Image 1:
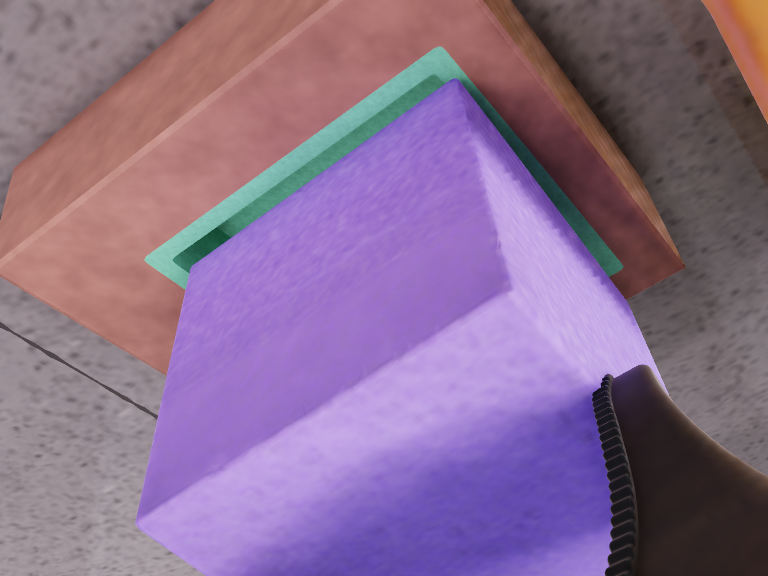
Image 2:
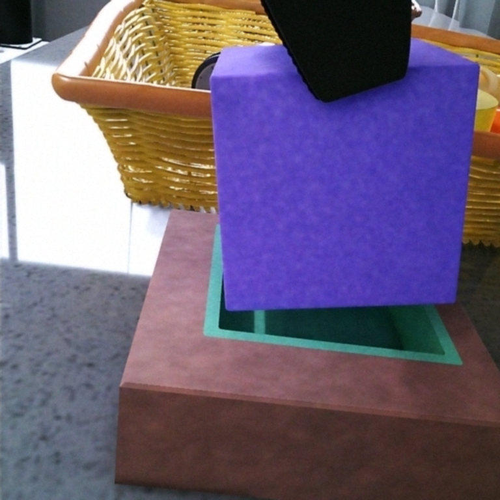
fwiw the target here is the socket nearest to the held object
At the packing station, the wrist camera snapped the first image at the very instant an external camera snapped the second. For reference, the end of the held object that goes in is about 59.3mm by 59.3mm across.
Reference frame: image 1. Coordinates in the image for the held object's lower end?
(415, 284)

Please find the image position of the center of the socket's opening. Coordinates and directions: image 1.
(395, 263)

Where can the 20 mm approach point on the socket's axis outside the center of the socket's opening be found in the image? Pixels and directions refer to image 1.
(410, 341)

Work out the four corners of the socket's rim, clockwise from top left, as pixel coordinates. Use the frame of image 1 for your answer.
(169, 260), (434, 72), (603, 267), (368, 400)

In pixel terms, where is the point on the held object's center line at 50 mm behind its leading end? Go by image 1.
(442, 487)

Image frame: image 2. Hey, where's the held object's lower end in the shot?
(328, 260)

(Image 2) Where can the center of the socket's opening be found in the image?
(321, 284)

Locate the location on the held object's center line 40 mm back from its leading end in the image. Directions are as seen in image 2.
(328, 128)

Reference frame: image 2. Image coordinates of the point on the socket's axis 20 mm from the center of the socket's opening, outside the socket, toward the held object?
(334, 224)

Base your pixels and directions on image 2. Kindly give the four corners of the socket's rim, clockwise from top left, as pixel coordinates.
(226, 229), (397, 250), (446, 355), (217, 329)

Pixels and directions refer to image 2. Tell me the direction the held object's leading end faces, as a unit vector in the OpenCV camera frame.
[0.05, 0.91, 0.41]

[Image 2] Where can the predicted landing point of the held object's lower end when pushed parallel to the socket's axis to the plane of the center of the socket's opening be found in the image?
(324, 279)

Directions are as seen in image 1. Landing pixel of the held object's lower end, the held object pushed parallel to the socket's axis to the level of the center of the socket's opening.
(410, 259)

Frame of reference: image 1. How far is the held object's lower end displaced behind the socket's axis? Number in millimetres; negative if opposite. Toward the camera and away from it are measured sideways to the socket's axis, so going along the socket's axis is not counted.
0

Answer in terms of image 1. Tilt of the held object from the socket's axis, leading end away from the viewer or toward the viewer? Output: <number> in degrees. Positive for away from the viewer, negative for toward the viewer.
11

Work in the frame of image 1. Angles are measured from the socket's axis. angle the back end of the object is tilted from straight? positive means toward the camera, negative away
+11°

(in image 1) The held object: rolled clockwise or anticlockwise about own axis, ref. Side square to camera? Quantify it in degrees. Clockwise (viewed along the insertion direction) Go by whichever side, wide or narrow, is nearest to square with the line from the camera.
anticlockwise, 30°

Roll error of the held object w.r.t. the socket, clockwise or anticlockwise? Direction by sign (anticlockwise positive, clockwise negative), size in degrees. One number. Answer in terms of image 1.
-1

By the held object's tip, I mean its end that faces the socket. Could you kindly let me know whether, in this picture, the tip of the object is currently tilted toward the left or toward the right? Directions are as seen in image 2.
The tip is tilted toward the right.

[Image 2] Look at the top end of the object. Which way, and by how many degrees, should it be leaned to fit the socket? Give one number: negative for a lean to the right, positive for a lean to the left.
-11°
